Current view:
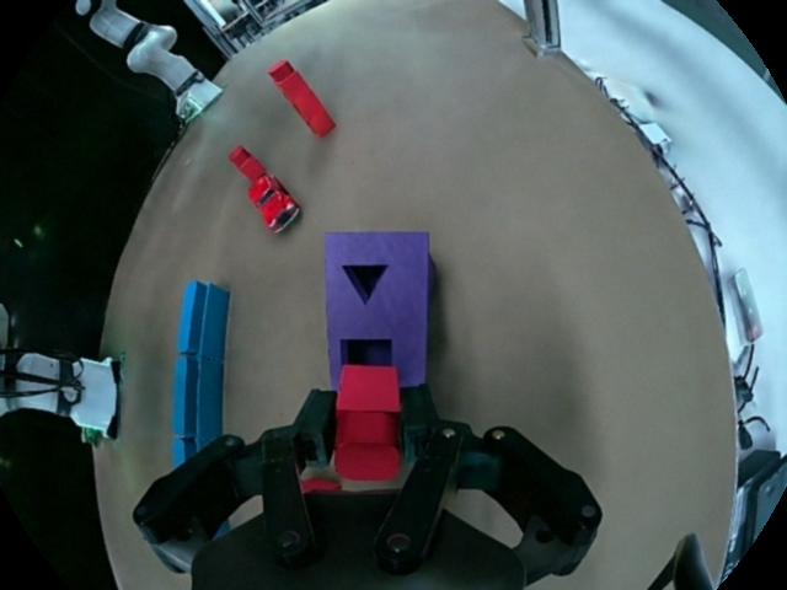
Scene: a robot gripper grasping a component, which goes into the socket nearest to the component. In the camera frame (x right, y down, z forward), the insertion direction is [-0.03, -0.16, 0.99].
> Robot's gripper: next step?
Swing the component's tail end 2° left and 11° towards the camera, pivoting on its leading end. Roll it 3° counterclockwise, as seen from its tail end. Move the component 4 mm left and 9 mm towards the camera. Then guide it straight in.

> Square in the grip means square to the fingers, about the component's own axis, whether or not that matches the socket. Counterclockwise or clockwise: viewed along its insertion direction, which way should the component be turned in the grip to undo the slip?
It should be turned counterclockwise in the grip.

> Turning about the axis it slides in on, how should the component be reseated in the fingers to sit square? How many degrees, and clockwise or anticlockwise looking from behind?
7 degrees anticlockwise

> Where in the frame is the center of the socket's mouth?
(366, 364)

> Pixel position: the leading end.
(369, 387)

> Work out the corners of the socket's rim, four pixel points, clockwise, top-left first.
(340, 339), (392, 339), (392, 387), (342, 387)

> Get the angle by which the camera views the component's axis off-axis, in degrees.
38°

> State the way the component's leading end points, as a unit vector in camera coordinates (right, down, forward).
[-0.04, -0.35, 0.94]

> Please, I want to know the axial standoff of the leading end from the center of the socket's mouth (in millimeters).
15 mm

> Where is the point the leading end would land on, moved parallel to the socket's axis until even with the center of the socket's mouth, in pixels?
(370, 377)
